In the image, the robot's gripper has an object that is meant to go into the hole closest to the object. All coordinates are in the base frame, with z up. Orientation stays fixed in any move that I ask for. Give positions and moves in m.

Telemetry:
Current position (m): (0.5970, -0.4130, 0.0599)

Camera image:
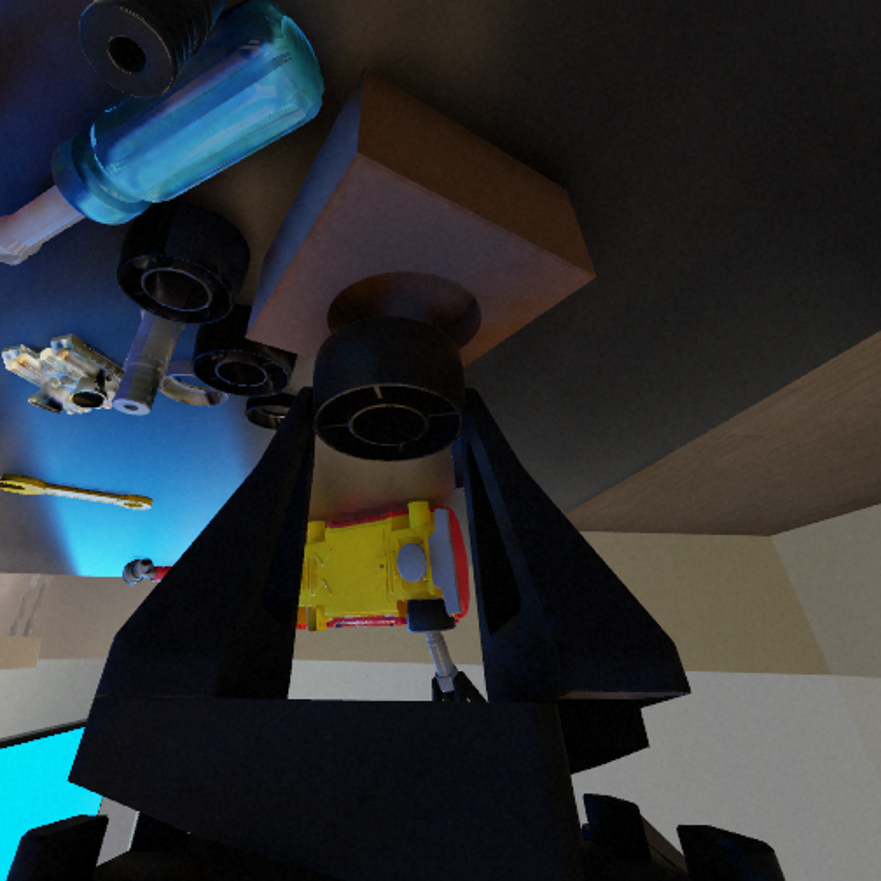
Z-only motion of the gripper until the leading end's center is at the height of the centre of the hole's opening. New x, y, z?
(0.5970, -0.4130, 0.0500)

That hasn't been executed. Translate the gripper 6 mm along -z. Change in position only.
(0.0000, 0.0000, -0.0060)
